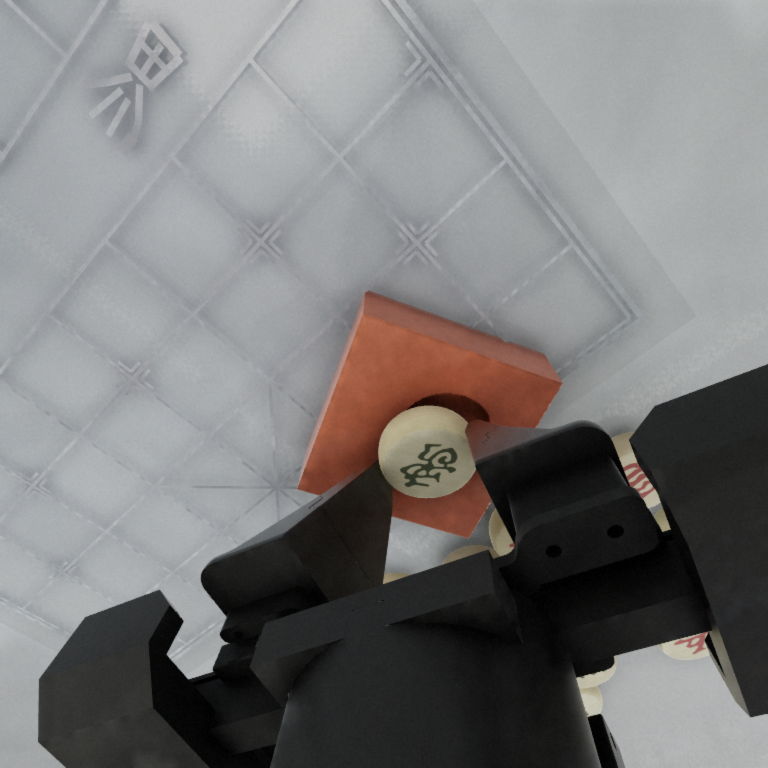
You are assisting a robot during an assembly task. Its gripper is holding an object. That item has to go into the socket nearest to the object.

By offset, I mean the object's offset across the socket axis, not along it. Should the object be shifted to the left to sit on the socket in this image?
No
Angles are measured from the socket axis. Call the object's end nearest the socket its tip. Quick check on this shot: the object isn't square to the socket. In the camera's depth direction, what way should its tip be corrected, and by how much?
Away from the camera, 6°
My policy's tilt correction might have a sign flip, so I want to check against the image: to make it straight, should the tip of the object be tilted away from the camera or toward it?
The tip should be tilted away from the camera.
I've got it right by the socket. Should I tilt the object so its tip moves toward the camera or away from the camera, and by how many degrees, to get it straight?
Tip away from the camera, 6°
